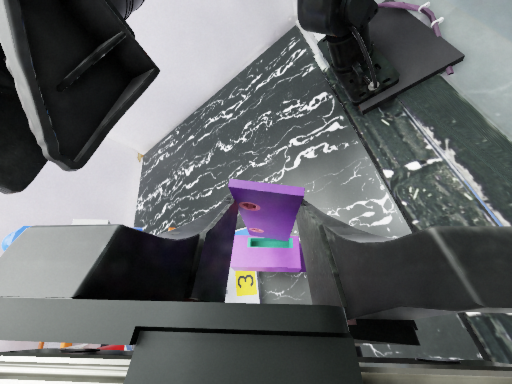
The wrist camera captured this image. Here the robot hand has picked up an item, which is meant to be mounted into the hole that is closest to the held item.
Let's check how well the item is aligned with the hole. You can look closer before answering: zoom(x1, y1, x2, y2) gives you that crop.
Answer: zoom(200, 110, 360, 270)
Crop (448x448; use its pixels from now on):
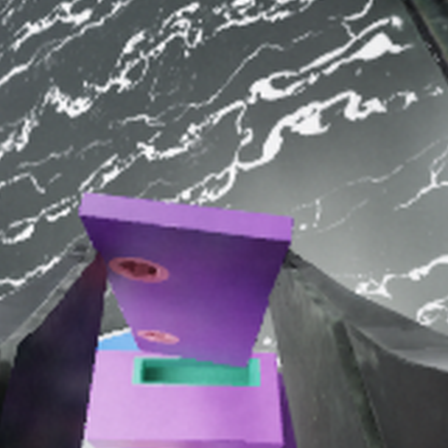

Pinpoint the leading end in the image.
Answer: (192, 352)

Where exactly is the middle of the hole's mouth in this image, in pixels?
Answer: (195, 371)

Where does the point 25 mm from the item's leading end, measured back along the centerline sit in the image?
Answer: (191, 337)

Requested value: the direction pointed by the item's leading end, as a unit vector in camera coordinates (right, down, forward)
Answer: [0.08, 0.45, 0.89]

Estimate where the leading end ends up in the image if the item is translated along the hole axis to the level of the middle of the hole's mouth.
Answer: (194, 371)

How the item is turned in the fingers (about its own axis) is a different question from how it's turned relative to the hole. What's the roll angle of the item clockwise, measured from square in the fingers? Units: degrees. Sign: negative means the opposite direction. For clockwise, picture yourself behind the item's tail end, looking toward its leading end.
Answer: 9

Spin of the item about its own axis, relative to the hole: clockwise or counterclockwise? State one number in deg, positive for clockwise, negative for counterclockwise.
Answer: 8

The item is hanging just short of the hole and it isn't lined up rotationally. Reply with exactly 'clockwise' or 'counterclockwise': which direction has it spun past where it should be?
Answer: clockwise

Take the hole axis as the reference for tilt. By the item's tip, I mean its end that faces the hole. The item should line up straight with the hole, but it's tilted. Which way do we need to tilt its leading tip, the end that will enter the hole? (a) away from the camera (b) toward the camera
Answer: b

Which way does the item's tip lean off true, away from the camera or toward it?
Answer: Away

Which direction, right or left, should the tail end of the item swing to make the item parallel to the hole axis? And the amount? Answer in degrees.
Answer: 0 degrees

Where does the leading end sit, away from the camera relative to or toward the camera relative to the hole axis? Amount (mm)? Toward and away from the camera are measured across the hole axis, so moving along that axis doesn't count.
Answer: 0 mm

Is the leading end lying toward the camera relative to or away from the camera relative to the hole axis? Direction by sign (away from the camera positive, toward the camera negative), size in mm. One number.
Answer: 0
